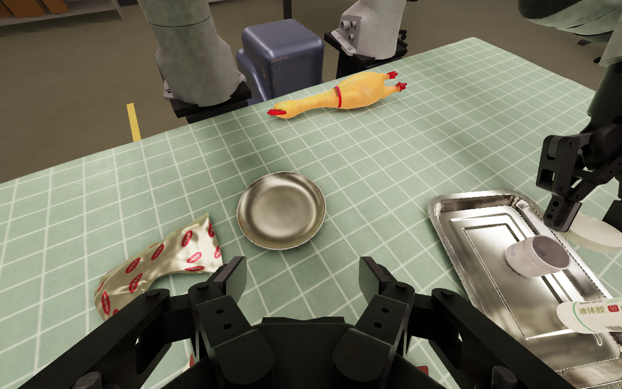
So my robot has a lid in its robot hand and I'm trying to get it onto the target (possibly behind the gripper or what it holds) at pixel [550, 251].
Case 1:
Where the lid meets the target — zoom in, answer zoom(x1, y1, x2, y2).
zoom(472, 170, 622, 320)
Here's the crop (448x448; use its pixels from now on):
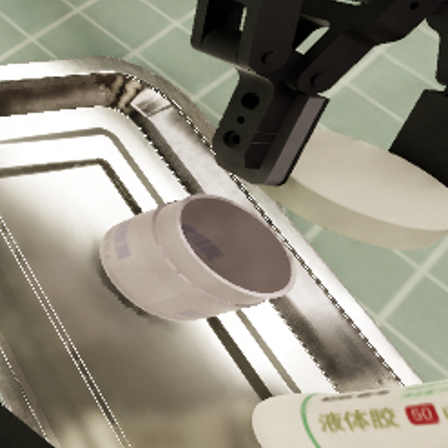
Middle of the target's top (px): [234, 243]
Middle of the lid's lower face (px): [332, 193]
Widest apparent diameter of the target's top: 142 px
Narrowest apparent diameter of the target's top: 75 px
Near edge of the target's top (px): [193, 257]
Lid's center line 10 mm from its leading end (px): [353, 174]
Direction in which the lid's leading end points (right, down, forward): [0.00, 0.79, 0.61]
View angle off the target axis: 52 deg
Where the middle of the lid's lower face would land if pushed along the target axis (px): [233, 228]
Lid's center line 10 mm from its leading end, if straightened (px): [362, 182]
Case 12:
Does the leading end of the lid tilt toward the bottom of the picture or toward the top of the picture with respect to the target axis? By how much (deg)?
Down, 19 deg
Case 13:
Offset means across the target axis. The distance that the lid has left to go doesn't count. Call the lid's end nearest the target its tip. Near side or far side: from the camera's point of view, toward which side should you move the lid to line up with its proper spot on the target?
Near side
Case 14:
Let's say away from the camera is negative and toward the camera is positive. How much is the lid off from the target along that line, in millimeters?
-6 mm
